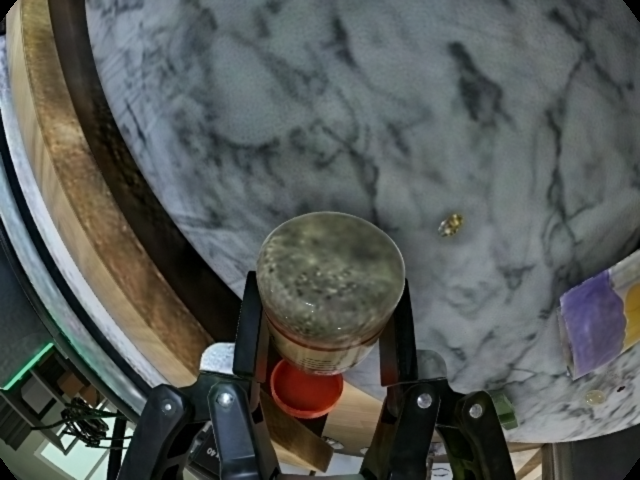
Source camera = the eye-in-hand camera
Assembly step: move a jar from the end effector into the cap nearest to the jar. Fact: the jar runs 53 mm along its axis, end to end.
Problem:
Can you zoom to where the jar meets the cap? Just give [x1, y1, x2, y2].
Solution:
[80, 110, 450, 480]
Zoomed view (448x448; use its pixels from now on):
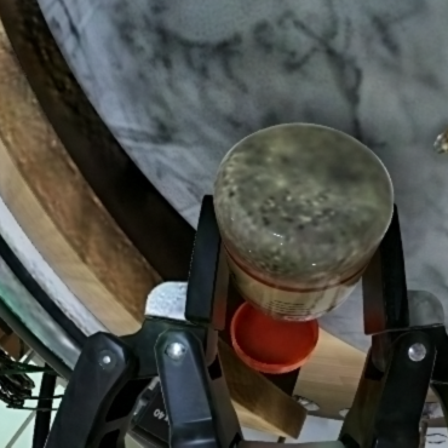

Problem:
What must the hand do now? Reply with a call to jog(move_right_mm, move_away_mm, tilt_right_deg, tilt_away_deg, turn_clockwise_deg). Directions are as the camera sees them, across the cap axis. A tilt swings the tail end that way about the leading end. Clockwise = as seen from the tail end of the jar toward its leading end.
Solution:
jog(-5.3, 2.1, -1, 12, 0)

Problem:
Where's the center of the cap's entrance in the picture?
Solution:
x=274, y=328

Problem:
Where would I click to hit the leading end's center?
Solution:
x=292, y=271

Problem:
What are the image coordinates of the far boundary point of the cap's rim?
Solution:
x=278, y=294

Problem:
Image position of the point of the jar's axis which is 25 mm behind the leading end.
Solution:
x=298, y=236

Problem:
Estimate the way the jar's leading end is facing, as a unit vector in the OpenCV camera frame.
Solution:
[-0.06, 0.71, 0.70]

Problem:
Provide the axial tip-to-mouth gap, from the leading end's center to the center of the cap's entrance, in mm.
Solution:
51

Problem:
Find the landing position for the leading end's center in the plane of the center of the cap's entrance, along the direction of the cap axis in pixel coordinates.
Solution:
x=285, y=332

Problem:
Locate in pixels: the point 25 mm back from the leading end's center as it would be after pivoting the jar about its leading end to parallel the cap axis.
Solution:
x=298, y=223
